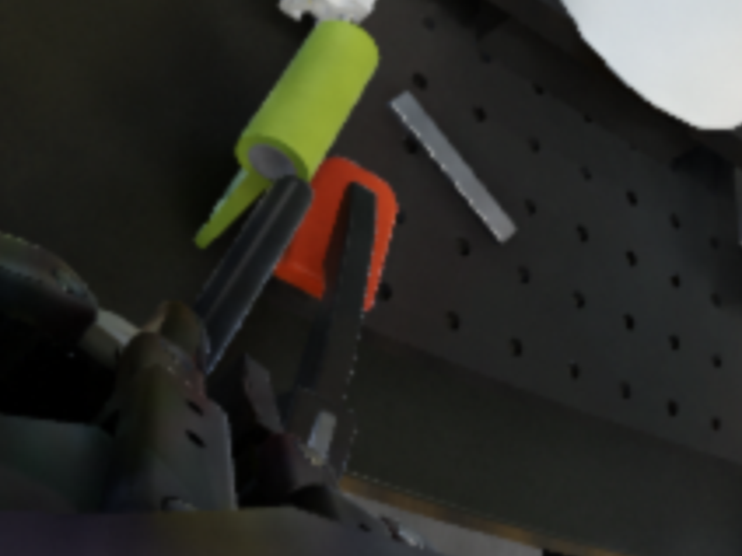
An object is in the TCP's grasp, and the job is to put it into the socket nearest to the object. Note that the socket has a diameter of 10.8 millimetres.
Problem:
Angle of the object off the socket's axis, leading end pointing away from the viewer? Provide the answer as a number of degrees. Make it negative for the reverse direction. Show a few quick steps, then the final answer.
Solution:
Leading end at (297, 185)
30 mm back along its center line: (236, 283)
If it were straight, that would be at (235, 285)
The difference has a component of 2.1 px toward the viewer
At about 2.31 px/mm, that's 2.1 / 2.31 = 0.9 mm
Its rear end leans asin(0.9 / 30) = 2° that way, so its leading end points away from the viewer
=> 2
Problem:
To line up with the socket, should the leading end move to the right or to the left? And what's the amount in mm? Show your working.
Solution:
Leading end at (297, 185), socket at (272, 163)
Gap along the axis ≈ 2.8 mm
Pushed straight in, it lands at (302, 176)
Its miss has a component of 32.6 px to the right
Scale that way ≈ 4.42 px/mm
Offset = 32.6 / 4.42 = 7.4 mm
=> left, 7.4 mm
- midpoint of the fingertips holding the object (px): (187, 374)
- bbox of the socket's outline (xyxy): [250, 146, 293, 180]
